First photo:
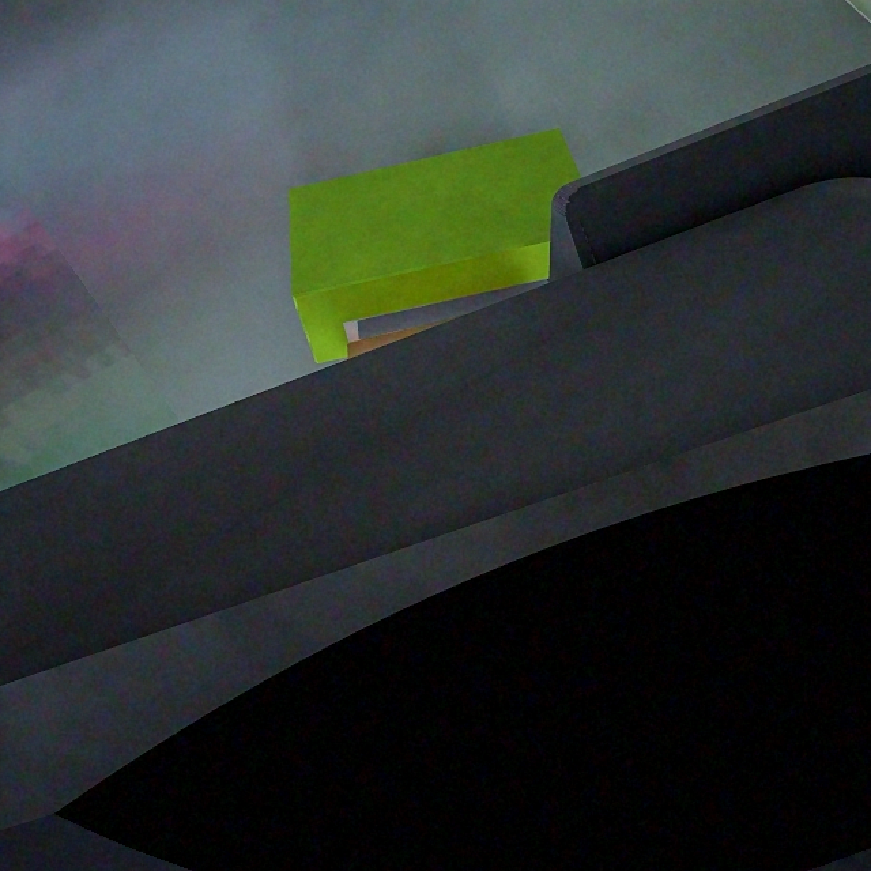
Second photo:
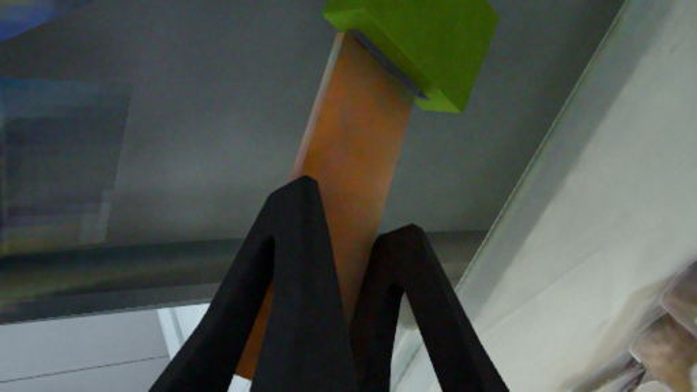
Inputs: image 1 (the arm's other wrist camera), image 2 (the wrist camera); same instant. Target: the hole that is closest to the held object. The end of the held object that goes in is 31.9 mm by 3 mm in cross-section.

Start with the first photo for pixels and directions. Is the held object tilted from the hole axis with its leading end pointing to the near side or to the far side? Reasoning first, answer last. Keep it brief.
If it were straight, the held object would be seen about 39° from end-on
It's seen about 31° from end-on
Its rear end leans 39 - 31 = 8° to the near side, so its leading end points to the far side
Answer: Far side

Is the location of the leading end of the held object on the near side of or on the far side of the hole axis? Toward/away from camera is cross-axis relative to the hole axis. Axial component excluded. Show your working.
The first photo: leading end at (442, 327), hole at (453, 309)
The second photo: leading end at (379, 65), hole at (392, 67)
Let g be the gap along the axis, d the offset away from the first photo's camera, and s the offset to the right in the first photo
s ≈ -2.4 mm
In the first photo it looks 2.5 mm out along the axis: 0.62 g + 0.79 d + 0.01 s = 2.5
In the second photo it looks 0.8 mm out along the axis: 0.92 g + 0.27 d + 0.27 s = 0.8
Solving: g = 0.8 mm, d = 2.5 mm
Answer: Far side

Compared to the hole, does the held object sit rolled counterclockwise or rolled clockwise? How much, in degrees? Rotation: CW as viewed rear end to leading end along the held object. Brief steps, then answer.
Across its leading end, its midline runs from (349, 351) to (537, 302)
Matched to the hole, that would run from (348, 347) to (538, 306)
So it's rolled about 3° counterclockwise
Answer: Counterclockwise, 3°

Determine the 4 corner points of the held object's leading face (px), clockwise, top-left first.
(347, 343), (535, 294), (538, 310), (352, 358)

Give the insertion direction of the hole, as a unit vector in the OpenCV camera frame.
[-0.12, -0.70, 0.70]

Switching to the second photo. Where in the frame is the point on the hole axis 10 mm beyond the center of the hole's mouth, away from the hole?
(378, 100)

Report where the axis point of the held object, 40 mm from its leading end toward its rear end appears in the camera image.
(337, 202)

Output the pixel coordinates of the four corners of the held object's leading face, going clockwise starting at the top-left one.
(337, 33), (345, 31), (415, 94), (407, 95)

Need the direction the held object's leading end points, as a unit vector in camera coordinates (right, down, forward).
[0.28, -0.93, 0.24]

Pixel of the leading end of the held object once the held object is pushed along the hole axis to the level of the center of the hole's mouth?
(380, 63)

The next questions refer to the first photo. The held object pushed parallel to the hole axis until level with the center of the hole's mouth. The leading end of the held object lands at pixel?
(442, 324)

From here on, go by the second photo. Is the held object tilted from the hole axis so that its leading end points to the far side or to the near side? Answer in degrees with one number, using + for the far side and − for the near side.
6
